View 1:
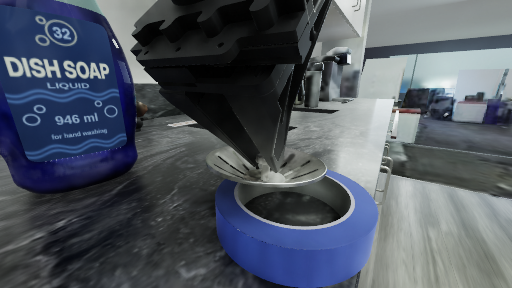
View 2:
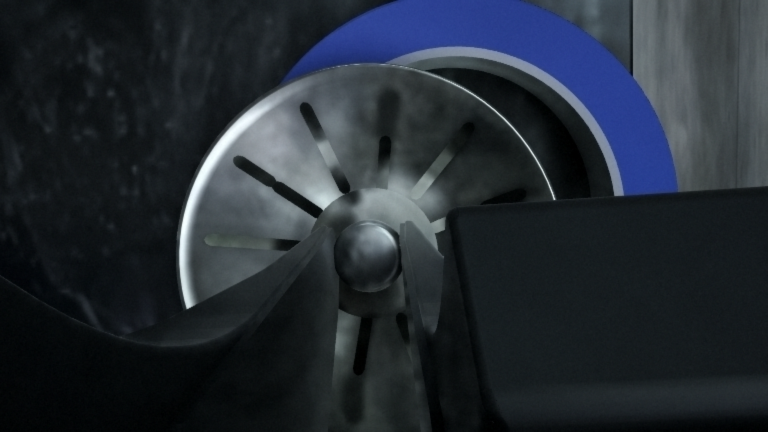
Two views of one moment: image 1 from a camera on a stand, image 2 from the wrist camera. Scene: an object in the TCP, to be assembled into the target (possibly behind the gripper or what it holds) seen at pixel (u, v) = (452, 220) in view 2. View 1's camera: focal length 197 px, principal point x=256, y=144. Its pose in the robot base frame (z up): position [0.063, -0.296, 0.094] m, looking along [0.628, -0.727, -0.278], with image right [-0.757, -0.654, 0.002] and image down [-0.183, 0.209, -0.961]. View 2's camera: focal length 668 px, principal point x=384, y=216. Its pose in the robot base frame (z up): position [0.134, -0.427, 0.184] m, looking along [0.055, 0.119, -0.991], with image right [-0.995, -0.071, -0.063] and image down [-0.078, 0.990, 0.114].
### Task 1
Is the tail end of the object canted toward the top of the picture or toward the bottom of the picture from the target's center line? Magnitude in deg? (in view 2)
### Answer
up, 4°

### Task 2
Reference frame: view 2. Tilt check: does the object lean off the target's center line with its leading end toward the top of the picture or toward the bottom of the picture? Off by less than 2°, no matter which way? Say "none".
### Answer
down

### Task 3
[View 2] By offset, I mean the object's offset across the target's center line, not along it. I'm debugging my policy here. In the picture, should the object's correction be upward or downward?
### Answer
Upward

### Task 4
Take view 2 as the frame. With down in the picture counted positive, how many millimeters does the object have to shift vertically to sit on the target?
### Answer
-7 mm
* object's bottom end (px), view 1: x=264, y=179
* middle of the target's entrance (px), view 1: x=291, y=189
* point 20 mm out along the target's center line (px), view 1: x=293, y=163
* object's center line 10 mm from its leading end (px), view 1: x=265, y=166
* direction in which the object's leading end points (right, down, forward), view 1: [-0.06, 0.97, 0.24]
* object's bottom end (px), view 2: x=372, y=251
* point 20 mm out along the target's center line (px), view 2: x=456, y=231
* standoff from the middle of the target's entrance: 5 mm
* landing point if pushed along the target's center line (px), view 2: x=374, y=248
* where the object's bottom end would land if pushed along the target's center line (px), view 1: x=263, y=185

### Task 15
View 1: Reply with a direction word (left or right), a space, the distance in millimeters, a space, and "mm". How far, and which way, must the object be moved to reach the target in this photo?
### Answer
right 20 mm

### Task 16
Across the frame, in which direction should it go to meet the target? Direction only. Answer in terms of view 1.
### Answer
right
